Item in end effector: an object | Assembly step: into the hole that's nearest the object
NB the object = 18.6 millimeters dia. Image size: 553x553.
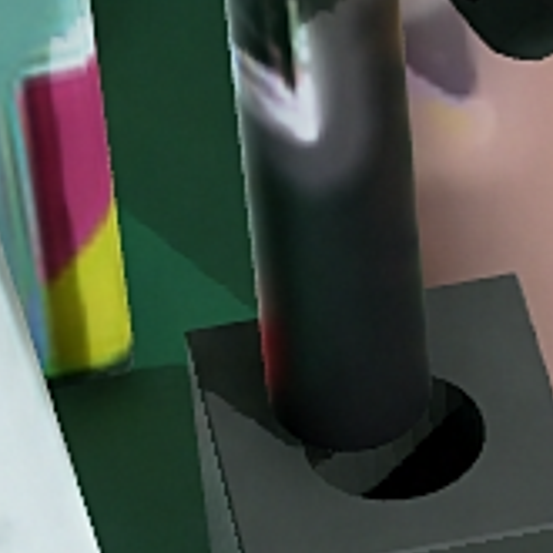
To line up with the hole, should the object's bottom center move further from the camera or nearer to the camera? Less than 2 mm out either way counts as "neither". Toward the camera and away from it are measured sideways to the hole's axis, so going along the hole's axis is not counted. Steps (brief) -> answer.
Bottom at (350, 397), hole at (394, 435)
Gap along the axis ≈ 1.1 mm
Pushed straight in, it lands at (351, 404)
Its miss has a component of 34.6 px further from the camera
Scale that way ≈ 6.2 px/mm
Offset = 34.6 / 6.2 = 5.6 mm
=> Nearer

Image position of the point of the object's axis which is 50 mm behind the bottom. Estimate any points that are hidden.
(319, 70)

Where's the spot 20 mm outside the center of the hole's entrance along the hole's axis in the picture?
(382, 308)

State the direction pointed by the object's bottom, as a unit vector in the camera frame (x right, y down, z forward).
[0.02, 0.69, 0.72]

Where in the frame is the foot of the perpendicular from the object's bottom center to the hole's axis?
(393, 428)
